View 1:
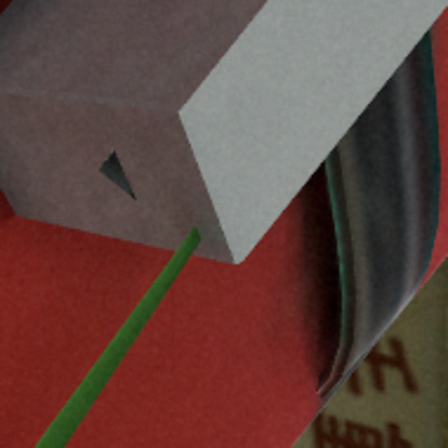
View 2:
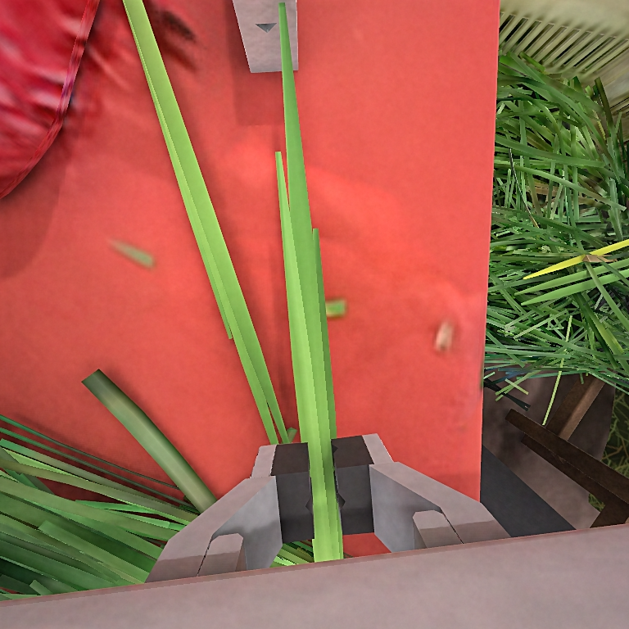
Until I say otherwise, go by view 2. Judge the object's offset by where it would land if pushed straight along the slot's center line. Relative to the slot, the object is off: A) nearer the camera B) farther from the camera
A
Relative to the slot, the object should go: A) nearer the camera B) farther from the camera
B
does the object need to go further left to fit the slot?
yes
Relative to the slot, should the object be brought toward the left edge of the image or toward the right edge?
It should be brought toward the left edge.
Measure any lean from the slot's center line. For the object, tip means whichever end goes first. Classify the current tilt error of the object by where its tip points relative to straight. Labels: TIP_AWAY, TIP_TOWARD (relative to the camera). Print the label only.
TIP_AWAY
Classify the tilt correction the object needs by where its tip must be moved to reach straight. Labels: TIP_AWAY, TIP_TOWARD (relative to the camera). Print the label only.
TIP_TOWARD
